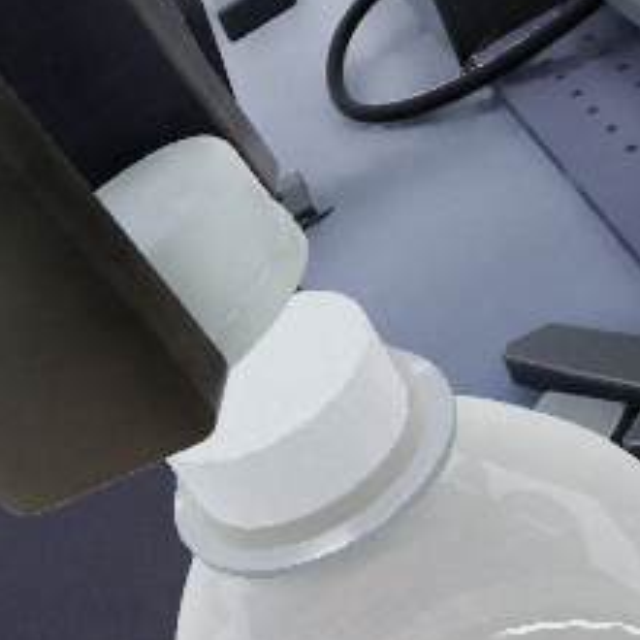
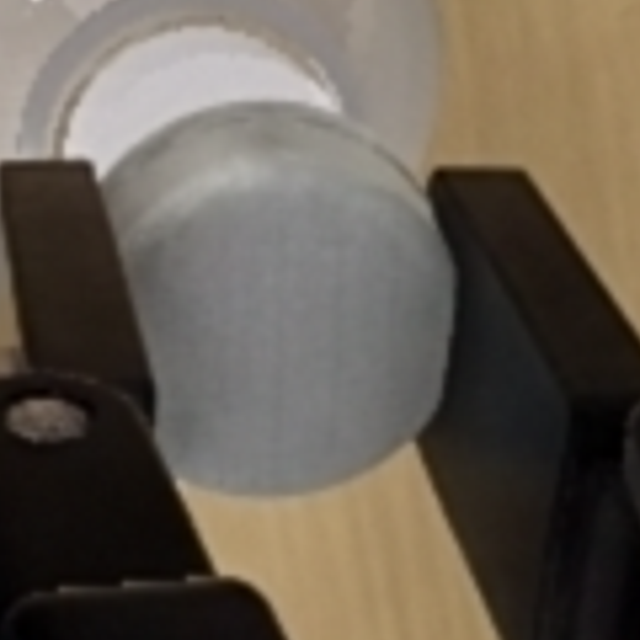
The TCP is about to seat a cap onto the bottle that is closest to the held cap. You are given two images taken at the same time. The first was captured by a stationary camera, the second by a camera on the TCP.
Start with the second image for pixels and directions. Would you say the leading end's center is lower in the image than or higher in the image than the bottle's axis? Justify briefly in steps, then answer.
Leading end at (252, 270), bottle at (220, 192)
Gap along the axis ≈ 7.5 mm
Pushed straight on, it lands at (232, 239)
Its miss has a component of 47.7 px toward the bottom of the picture
Scale that way ≈ 12.21 px/mm
Offset = 47.7 / 12.21 = 3.9 mm
Answer: lower

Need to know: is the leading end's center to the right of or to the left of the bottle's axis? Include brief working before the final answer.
Leading end at (252, 270), bottle at (220, 192)
Gap along the axis ≈ 7.5 mm
Pushed straight on, it lands at (232, 239)
Its miss has a component of 13.6 px to the right
Scale that way ≈ 12.62 px/mm
Offset = 13.6 / 12.62 = 1.1 mm
Answer: right

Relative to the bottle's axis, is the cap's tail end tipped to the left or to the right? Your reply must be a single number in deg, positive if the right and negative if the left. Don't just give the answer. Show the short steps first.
Leading end at (252, 270)
10 mm back along its center line: (274, 333)
If it were straight, that would be at (283, 316)
The difference has a component of 7.9 px to the left
At about 13.86 px/mm, that's 7.9 / 13.86 = 0.6 mm
Its tail end leans asin(0.6 / 10) = 3° that way, so its leading end points to the right
Answer: -3

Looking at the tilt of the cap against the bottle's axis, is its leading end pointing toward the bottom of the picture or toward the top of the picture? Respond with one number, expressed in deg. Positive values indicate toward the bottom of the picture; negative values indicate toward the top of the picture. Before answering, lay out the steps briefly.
Leading end at (252, 270)
10 mm back along its center line: (274, 333)
If it were straight, that would be at (283, 316)
The difference has a component of 17.4 px toward the bottom of the picture
At about 13.27 px/mm, that's 17.4 / 13.27 = 1.3 mm
Its tail end leans asin(1.3 / 10) = 7° that way, so its leading end points toward the top of the picture
Answer: -7

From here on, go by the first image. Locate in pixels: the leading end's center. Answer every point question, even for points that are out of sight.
(174, 334)

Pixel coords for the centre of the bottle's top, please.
(253, 372)

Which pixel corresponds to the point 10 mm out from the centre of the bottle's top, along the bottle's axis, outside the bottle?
(200, 290)

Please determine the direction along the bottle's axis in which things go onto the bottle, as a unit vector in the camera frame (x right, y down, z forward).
[0.54, 0.66, 0.53]

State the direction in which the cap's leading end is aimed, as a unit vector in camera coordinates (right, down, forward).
[0.63, 0.66, 0.41]

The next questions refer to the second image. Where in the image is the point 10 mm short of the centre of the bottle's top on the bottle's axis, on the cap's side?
(247, 231)

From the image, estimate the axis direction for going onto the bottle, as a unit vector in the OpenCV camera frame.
[-0.07, -0.24, 0.97]

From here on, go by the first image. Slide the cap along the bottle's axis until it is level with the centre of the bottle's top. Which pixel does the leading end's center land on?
(214, 393)
